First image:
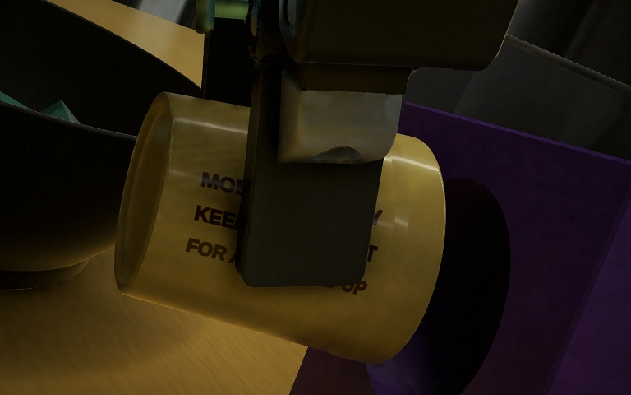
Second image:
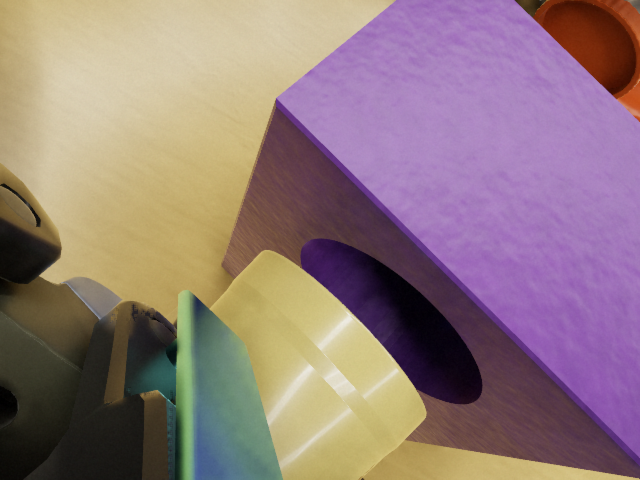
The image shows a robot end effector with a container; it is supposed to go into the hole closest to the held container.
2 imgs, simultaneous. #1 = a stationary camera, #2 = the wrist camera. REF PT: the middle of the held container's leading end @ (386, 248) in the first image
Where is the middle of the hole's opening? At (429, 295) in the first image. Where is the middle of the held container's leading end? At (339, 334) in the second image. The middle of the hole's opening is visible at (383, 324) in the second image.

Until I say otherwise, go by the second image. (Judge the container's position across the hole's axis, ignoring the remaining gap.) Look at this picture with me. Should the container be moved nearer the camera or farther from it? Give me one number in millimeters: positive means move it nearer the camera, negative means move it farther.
-6.3 mm
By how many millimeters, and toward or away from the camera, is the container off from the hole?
6.3 mm toward the camera.
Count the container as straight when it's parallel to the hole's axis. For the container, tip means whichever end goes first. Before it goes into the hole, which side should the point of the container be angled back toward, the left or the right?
It should be angled back toward the left.
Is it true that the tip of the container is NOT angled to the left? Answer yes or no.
yes
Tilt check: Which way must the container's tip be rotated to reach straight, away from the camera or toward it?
The tip must be rotated 6° away from the camera.
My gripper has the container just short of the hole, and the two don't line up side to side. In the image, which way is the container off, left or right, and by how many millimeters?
Left, 5.3 mm
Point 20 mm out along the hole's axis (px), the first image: (347, 268)
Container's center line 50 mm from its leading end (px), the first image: (149, 200)
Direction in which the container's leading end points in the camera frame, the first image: [0.91, 0.20, 0.37]
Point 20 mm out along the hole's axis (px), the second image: (321, 395)
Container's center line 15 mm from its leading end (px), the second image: (285, 388)
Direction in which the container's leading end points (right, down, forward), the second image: [0.71, -0.66, 0.25]
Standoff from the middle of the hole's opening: 9.9 mm
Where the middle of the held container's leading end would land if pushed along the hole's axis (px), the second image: (371, 299)
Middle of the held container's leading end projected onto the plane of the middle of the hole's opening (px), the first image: (425, 261)
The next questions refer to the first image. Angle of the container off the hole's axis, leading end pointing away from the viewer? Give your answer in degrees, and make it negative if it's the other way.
-3
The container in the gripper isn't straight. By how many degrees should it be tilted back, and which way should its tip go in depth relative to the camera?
3°, tip away from the camera
